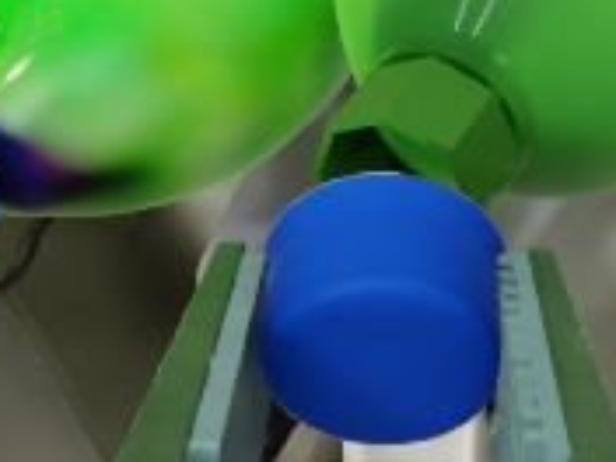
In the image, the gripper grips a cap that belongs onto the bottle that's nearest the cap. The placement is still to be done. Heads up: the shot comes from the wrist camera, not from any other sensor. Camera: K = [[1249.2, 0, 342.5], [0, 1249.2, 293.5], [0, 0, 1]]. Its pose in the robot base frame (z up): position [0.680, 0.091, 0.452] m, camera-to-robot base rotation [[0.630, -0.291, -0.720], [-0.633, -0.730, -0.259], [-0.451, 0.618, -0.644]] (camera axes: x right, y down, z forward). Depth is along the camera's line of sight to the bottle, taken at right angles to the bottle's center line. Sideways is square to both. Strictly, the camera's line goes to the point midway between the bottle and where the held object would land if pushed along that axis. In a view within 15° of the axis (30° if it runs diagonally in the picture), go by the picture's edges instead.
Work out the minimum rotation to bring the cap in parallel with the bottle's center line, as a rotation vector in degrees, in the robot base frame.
[-17, -16, 0]
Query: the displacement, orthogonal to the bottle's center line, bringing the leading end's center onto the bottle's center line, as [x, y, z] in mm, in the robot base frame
[-2.0, 4.8, 0.0]
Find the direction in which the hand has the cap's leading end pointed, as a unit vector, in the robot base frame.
[-0.28, 0.29, -0.92]
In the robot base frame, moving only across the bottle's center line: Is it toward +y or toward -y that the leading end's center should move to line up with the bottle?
+y
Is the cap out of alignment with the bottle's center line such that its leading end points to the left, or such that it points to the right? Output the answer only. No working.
left
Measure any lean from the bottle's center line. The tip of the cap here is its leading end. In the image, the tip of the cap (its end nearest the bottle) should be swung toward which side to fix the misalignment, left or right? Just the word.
right
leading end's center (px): (385, 267)
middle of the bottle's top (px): (391, 192)
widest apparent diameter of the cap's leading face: 244 px
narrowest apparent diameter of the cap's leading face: 178 px
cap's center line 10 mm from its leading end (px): (382, 323)
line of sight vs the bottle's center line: 44.9°
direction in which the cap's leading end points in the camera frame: [0.05, -0.70, 0.71]
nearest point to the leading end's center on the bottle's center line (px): (351, 245)
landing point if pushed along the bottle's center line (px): (423, 214)
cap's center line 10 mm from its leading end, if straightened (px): (350, 316)
